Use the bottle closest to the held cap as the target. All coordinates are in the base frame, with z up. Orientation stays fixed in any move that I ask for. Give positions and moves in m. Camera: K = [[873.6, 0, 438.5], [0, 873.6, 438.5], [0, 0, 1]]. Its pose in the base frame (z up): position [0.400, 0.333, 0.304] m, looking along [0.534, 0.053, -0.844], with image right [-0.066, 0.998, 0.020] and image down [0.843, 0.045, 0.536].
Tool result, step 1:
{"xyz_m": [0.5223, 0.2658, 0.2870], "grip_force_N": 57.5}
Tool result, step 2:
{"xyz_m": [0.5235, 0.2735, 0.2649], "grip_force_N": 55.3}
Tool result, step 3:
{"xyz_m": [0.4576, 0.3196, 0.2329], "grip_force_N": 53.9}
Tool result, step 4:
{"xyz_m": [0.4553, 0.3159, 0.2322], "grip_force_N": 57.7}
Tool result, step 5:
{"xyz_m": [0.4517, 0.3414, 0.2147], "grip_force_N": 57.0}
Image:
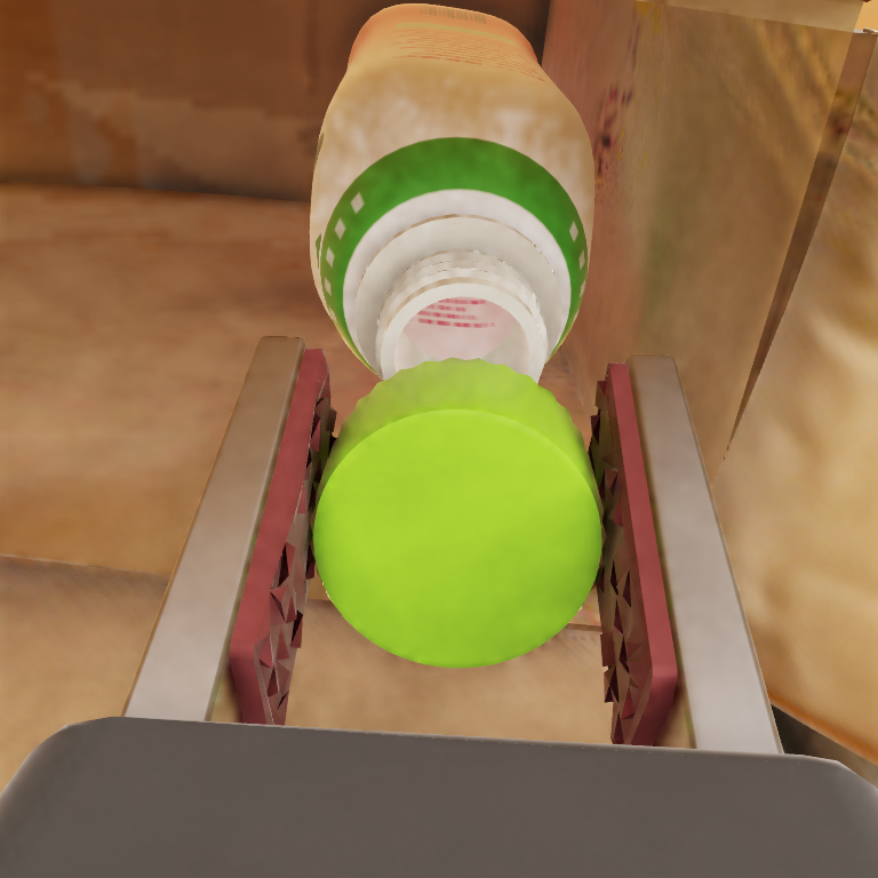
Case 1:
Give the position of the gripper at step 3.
[0.4576, 0.3196, 0.2329]
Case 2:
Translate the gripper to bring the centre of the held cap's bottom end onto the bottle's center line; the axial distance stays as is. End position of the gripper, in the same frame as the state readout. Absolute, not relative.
[0.4516, 0.3432, 0.2147]
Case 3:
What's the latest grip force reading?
57.0 N
